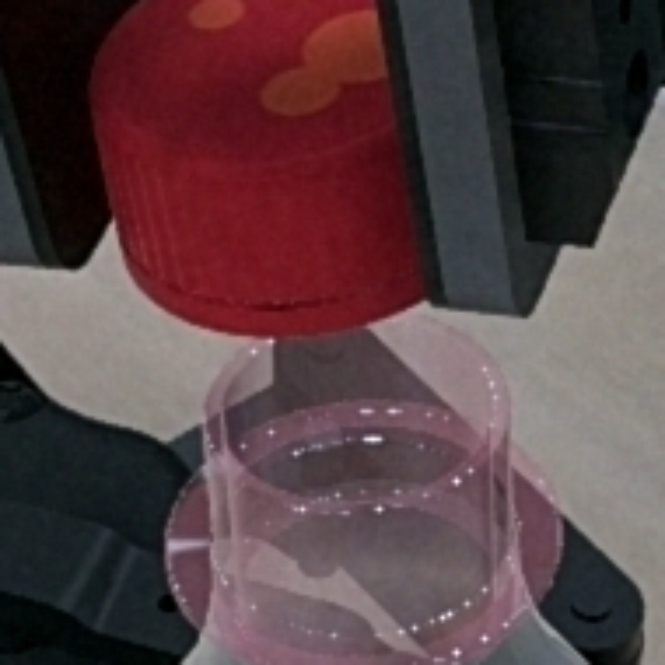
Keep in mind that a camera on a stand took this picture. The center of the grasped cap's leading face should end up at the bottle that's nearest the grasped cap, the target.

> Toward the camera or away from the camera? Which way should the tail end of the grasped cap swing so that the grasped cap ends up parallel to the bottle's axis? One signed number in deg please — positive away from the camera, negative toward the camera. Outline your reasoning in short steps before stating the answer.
If it were straight, the grasped cap would be seen about 50° from end-on
It's seen about 53° from end-on
Its tail end leans 53 - 50 = 3° away from the camera, so its lower end points toward the camera
Answer: -3
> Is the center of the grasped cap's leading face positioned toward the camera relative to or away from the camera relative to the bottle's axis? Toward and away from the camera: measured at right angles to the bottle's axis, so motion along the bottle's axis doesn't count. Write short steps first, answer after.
Lower end at (315, 214), bottle at (356, 405)
Gap along the axis ≈ 24.1 mm
Pushed straight on, it lands at (337, 446)
Its miss has a component of 39.0 px toward the camera
Scale that way ≈ 8.49 px/mm
Offset = 39.0 / 8.49 = 4.6 mm
Answer: Toward
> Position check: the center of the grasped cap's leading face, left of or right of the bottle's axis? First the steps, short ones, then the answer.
Lower end at (315, 214), bottle at (356, 405)
Gap along the axis ≈ 24.1 mm
Pushed straight on, it lands at (337, 446)
Its miss has a component of 22.7 px left
Scale that way ≈ 12.55 px/mm
Offset = 22.7 / 12.55 = 1.8 mm
Answer: Left
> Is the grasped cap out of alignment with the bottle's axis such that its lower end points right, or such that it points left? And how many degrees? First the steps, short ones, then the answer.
Lower end at (315, 214)
10 mm back along its center line: (293, 108)
If it were straight, that would be at (305, 110)
The difference has a component of 12.5 px left
At about 13.7 px/mm, that's 12.5 / 13.7 = 0.9 mm
Its tail end leans asin(0.9 / 10) = 5° that way, so its lower end points right
Answer: Right, 5 degrees
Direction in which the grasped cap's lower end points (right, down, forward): [0.09, 0.77, 0.64]
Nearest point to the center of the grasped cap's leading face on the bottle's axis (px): (336, 174)
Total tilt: 6 degrees
